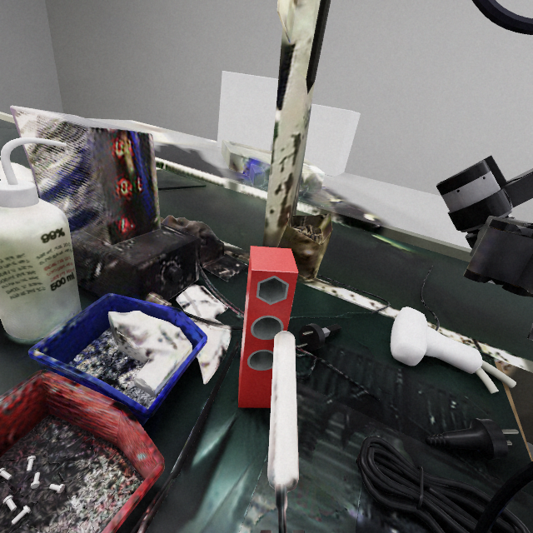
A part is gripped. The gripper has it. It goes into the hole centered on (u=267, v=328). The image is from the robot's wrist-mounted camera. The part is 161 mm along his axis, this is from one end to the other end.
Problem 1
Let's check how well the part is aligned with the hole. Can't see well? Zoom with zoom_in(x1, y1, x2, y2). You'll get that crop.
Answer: zoom_in(230, 290, 330, 390)
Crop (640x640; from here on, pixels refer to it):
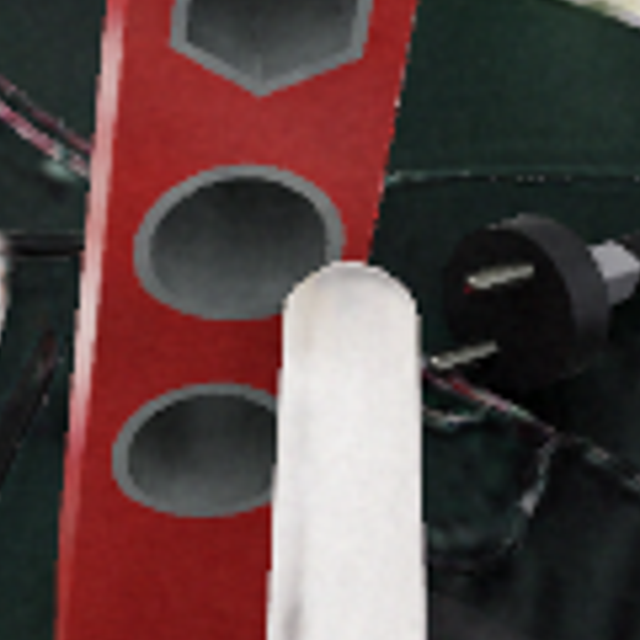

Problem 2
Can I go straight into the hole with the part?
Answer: No. Swing the part's back end 7° to the right, pivoting on its leading end. Shift the part 13.3 mm to the left and 10.7 mm nearer to the camera. Then guide it straight in.
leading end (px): (349, 299)
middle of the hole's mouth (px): (238, 247)
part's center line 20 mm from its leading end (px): (349, 420)
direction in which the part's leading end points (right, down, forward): [0.05, -0.52, 0.85]

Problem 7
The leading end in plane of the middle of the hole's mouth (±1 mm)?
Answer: yes
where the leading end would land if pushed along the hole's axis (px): (349, 295)
